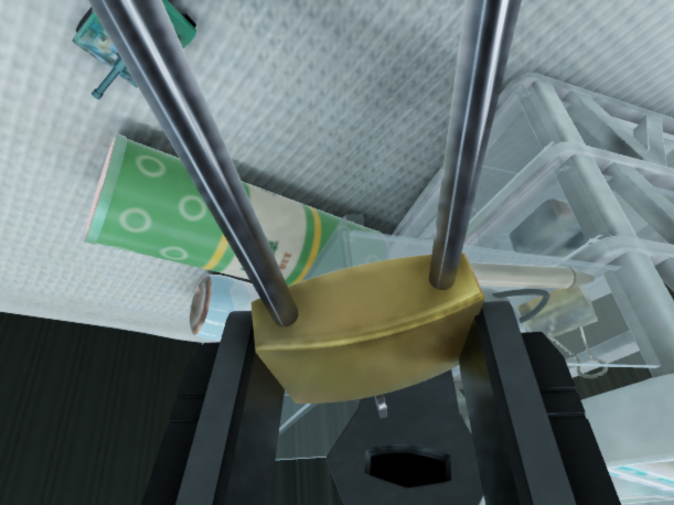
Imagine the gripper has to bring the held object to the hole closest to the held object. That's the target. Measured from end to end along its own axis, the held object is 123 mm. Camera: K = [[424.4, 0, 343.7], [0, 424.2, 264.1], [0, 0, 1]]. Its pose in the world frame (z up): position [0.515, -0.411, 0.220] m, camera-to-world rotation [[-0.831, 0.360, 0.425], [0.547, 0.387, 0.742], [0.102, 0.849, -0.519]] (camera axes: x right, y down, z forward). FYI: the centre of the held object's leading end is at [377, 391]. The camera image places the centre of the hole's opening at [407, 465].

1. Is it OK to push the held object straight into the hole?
Not yet. Move the held object 7.2 mm right and 7.3 mm down in the image. Then push it straight in.

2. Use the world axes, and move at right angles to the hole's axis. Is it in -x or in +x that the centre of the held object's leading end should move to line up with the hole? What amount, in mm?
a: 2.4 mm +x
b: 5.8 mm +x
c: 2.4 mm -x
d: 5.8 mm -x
d

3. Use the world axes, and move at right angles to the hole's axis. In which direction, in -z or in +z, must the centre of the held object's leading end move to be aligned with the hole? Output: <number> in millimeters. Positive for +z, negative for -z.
8.0

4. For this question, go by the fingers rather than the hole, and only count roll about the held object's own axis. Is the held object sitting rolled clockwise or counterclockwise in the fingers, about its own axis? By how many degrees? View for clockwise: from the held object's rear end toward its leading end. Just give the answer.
counterclockwise, 12°

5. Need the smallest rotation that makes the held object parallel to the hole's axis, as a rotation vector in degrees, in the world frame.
[-1, 1, 2]

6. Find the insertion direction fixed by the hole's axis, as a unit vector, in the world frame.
[0.44, 0.90, 0.00]
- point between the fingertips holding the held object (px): [368, 357]
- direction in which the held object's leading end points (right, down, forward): [0.10, 0.53, 0.84]
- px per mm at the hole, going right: 2.1
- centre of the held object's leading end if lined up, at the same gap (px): [406, 419]
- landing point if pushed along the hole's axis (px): [391, 449]
